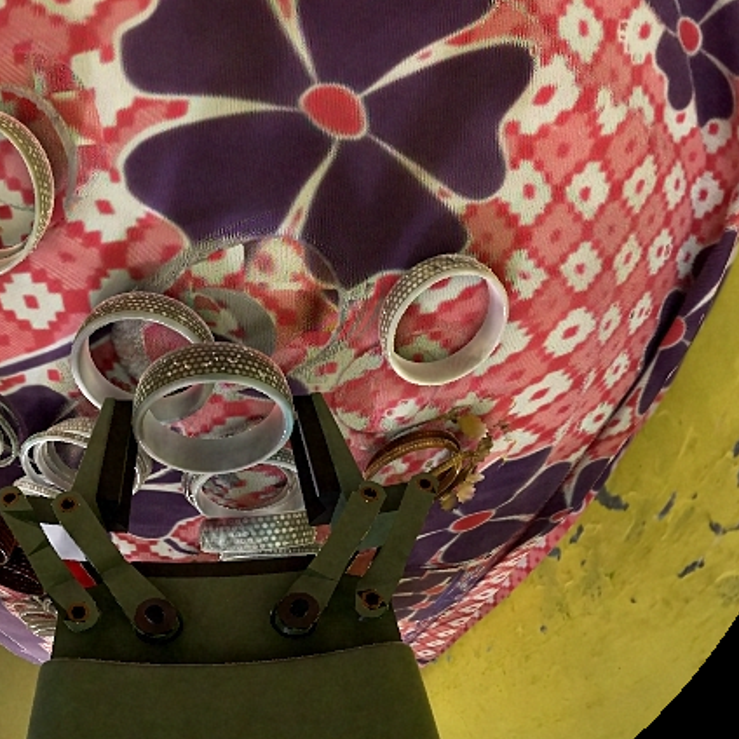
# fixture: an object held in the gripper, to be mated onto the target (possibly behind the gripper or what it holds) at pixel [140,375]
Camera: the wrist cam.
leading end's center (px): (212, 397)
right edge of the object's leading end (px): (285, 402)
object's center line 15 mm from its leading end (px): (213, 424)
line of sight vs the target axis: 40.6°
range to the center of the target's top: 19.0 cm
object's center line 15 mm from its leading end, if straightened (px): (210, 422)
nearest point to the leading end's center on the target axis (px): (138, 383)
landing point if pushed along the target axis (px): (212, 389)

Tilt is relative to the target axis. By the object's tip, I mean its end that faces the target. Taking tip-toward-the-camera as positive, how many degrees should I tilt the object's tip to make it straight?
-5.1 degrees

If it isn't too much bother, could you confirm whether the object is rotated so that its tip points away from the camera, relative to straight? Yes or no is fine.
No

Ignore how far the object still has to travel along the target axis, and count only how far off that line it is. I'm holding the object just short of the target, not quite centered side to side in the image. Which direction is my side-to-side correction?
Leftward.

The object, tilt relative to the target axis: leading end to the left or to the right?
left
